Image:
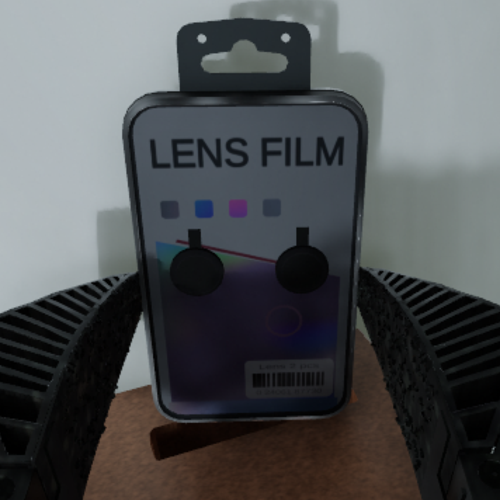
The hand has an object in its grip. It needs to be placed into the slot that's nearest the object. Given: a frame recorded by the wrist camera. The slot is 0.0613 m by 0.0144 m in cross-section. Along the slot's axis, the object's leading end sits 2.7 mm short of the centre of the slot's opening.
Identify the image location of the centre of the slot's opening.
(254, 414)
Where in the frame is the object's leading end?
(253, 413)
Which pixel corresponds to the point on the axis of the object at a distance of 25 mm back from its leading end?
(251, 341)
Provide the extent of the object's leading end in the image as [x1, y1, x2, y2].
[170, 401, 334, 425]
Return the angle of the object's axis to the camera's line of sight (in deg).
48
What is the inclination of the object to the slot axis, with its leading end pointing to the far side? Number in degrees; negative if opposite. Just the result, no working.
5
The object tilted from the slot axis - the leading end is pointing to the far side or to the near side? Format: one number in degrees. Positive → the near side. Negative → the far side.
-5
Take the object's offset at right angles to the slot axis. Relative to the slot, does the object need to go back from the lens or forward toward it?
Back from the lens, 2.5 mm.
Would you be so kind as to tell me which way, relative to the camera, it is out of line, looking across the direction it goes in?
Toward the camera
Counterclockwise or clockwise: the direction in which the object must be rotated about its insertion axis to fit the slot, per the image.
counterclockwise
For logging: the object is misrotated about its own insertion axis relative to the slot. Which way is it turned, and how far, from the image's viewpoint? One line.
clockwise 15 degrees
